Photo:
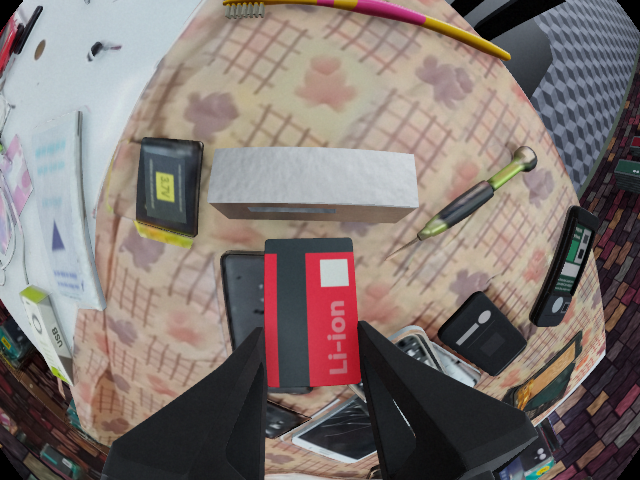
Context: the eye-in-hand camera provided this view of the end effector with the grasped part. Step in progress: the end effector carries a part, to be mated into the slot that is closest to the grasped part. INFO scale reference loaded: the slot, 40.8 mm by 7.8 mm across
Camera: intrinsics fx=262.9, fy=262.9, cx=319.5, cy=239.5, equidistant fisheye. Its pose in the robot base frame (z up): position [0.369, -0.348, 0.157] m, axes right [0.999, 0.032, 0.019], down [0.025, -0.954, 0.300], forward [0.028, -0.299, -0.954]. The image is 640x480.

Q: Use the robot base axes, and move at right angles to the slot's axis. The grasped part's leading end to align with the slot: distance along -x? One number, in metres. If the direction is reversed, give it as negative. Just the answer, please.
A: 0.0081
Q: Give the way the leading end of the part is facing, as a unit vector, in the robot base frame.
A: [-0.05, 0.81, -0.59]
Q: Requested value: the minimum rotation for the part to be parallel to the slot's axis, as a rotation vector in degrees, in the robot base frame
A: [10, -1, -3]
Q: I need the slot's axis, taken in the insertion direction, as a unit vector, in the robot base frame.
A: [0.00, 0.90, -0.45]
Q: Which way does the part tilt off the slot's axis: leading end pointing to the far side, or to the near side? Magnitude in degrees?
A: far side, 9.7°
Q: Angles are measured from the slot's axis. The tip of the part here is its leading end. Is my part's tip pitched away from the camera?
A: Yes.
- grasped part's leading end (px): (308, 240)
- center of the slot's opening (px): (291, 210)
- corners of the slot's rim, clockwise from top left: (246, 207), (336, 208), (335, 213), (250, 211)
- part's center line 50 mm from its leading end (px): (312, 353)
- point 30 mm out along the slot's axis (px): (289, 275)
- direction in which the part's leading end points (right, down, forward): [-0.04, -0.95, 0.32]
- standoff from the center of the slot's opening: 0.0138 m
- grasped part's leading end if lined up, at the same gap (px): (290, 239)
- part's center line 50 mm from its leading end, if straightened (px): (306, 350)
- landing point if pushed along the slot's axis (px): (309, 210)
